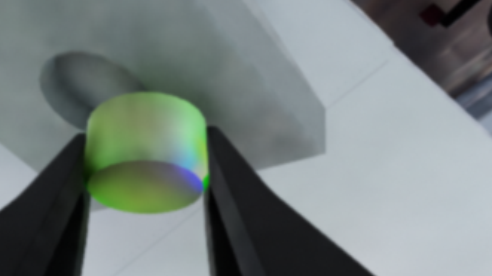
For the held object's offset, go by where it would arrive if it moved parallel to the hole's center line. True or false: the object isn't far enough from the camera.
True
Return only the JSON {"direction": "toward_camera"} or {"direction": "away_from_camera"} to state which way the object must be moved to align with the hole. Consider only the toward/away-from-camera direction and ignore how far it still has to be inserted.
{"direction": "away_from_camera"}
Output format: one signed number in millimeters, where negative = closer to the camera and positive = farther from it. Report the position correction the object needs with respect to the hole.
8.9
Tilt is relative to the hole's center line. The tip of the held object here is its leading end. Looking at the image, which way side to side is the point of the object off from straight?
Left
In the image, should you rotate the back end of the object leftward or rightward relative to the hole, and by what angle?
Leftward, 16°
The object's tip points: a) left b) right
a
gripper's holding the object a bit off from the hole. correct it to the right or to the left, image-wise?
to the left
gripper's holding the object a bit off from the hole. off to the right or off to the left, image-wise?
to the right
